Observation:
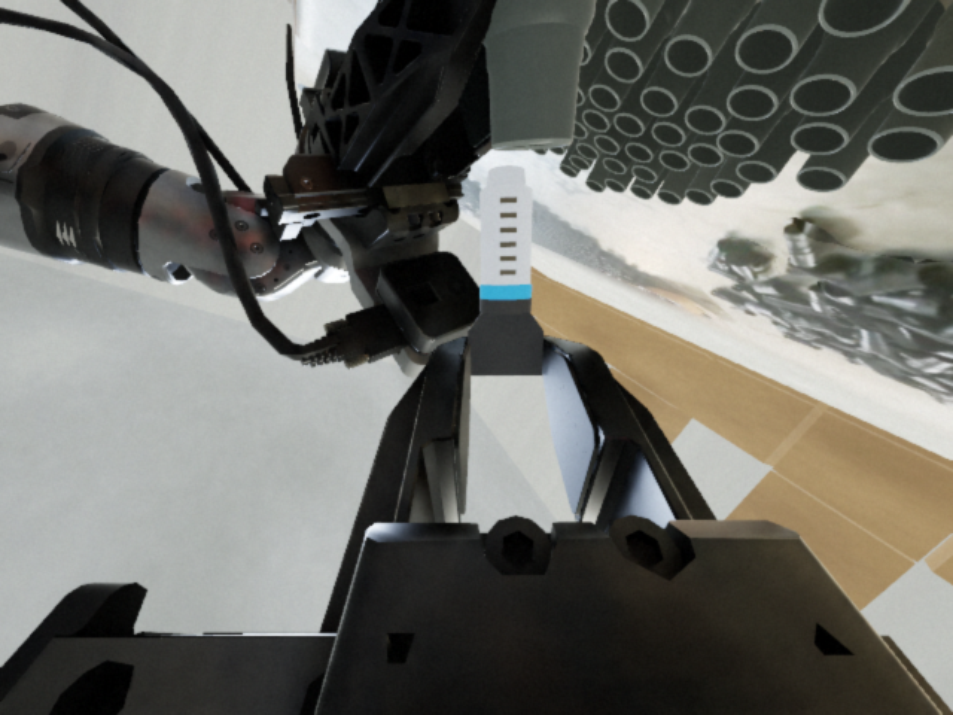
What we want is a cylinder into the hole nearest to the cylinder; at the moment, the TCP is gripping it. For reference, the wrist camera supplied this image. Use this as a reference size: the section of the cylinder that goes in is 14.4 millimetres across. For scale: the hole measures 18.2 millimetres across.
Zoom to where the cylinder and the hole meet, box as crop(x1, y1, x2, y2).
crop(350, 60, 640, 350)
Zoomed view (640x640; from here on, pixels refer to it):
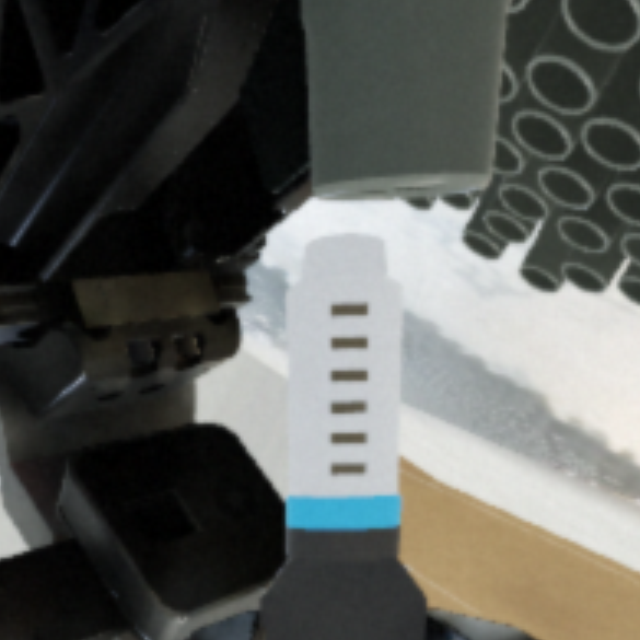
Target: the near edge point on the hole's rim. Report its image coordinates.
[402, 184]
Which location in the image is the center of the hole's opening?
[399, 192]
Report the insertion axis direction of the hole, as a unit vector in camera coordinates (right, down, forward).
[-0.05, -0.88, -0.48]
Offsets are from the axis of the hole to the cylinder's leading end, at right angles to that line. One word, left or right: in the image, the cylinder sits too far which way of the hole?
left
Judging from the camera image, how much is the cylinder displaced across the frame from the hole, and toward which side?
6.6 mm toward the left
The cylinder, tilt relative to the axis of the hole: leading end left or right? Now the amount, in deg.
0°
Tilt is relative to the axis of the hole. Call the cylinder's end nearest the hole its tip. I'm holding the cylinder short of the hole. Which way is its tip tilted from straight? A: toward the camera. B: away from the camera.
B
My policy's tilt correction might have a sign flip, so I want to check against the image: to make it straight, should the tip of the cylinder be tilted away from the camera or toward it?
The tip should be tilted toward the camera.
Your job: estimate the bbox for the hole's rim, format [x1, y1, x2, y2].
[323, 182, 479, 200]
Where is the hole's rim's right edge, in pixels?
[479, 186]
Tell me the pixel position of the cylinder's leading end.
[344, 245]
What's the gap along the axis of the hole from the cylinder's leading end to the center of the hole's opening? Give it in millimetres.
5.2 mm
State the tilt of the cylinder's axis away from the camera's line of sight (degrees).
75°
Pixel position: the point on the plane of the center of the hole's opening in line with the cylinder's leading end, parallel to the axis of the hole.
[344, 196]
